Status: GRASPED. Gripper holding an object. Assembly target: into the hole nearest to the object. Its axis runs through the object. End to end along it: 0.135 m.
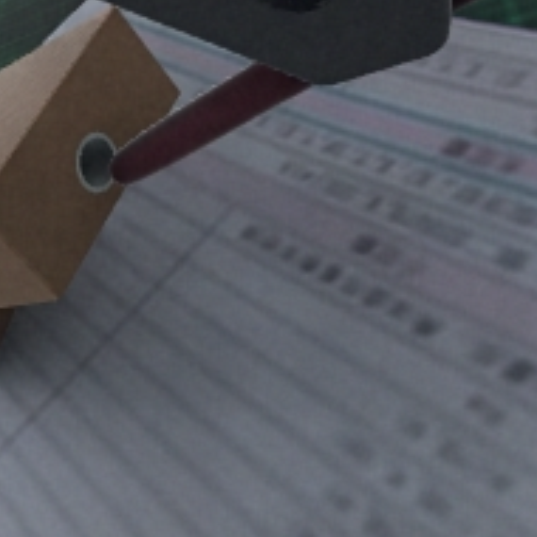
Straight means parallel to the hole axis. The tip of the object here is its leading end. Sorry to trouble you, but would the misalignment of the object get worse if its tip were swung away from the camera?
Yes
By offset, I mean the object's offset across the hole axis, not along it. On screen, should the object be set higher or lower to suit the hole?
higher
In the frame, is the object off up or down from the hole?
down
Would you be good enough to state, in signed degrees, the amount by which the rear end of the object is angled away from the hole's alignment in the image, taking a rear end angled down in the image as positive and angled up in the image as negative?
-9°
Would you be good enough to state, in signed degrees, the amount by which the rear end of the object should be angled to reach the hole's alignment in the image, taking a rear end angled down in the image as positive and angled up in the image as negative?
+9°
